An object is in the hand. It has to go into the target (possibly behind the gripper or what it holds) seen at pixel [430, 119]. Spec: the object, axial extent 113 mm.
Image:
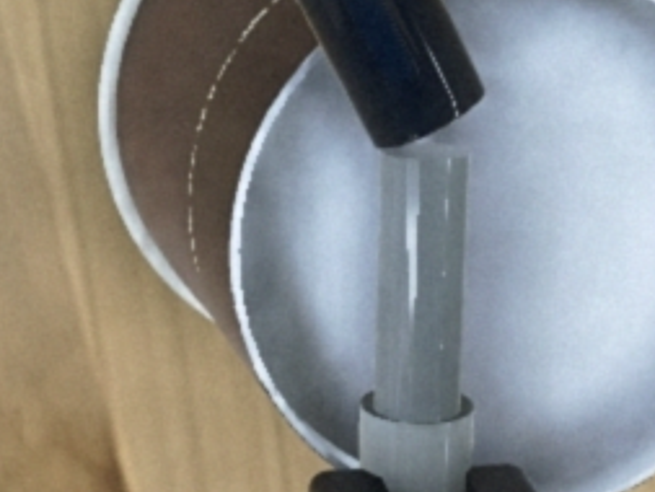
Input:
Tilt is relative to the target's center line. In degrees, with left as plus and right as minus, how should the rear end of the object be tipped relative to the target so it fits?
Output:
-28°
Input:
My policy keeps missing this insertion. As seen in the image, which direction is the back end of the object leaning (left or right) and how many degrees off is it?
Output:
Left, 28 degrees
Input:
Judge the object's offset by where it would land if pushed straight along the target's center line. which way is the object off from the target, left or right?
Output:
left
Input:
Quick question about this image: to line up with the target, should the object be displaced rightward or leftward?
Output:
It should be displaced rightward.
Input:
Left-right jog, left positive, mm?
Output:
-1.8 mm
